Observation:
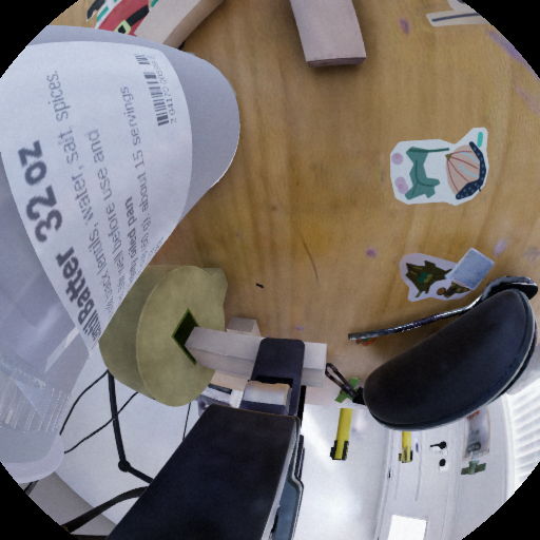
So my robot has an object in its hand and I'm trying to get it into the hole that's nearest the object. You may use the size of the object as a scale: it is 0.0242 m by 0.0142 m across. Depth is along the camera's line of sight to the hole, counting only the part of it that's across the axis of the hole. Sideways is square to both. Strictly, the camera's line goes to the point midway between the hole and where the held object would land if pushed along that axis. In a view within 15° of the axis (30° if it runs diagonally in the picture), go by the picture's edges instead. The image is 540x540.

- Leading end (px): [197, 346]
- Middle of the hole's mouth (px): [191, 338]
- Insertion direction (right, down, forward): [-0.96, -0.02, 0.30]
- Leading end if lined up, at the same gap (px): [195, 339]
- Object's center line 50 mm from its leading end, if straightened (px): [276, 360]
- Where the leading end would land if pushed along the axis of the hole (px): [193, 346]
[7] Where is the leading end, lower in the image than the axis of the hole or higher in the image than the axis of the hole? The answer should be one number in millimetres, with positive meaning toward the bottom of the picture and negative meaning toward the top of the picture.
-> 4.5
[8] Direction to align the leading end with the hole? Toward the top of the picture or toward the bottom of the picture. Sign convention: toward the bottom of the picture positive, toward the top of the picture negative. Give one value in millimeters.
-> -4.5
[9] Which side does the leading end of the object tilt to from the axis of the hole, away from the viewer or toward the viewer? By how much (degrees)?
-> Away, 0.2°
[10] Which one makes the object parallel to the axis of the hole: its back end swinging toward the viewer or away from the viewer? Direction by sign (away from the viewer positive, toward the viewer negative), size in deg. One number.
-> 0.2
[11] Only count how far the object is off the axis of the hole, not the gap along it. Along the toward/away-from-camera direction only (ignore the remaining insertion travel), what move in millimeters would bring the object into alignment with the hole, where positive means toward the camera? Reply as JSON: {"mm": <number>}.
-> {"mm": 3.9}
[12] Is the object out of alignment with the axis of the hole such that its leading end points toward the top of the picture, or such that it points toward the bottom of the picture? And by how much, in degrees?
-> Up, 0.6°
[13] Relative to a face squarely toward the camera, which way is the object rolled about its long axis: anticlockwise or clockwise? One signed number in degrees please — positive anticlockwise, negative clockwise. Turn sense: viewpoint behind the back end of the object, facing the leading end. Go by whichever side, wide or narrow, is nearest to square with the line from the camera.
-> -26.6
